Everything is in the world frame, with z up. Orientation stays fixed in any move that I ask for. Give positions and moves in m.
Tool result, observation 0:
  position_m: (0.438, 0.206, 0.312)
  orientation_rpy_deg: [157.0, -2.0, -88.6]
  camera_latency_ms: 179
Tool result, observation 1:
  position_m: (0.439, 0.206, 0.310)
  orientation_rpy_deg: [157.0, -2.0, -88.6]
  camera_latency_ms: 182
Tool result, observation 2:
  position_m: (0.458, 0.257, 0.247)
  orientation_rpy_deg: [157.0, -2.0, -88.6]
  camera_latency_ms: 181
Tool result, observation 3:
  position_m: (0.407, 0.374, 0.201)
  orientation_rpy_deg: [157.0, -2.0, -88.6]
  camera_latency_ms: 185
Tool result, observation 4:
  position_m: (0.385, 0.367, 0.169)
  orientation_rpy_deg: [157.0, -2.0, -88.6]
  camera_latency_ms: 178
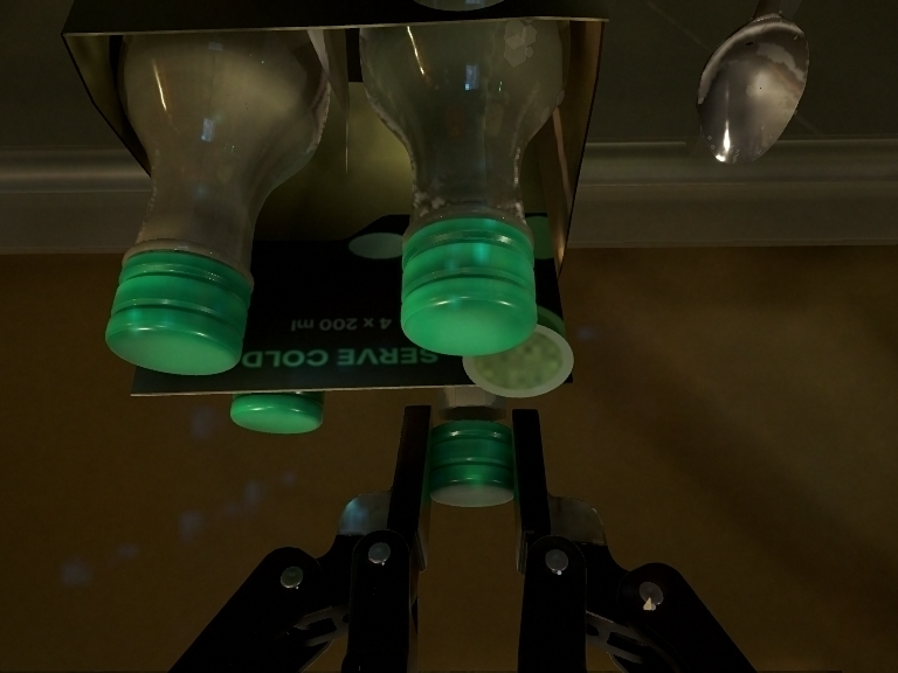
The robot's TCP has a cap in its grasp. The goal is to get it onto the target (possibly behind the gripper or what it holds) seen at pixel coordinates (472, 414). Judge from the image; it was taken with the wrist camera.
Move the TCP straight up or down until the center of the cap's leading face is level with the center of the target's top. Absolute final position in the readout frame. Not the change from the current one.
(0.385, 0.367, 0.164)
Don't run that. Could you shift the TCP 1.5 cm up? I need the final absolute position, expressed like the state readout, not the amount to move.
(0.385, 0.367, 0.184)
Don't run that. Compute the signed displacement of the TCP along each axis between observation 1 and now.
(-0.054, 0.161, -0.141)
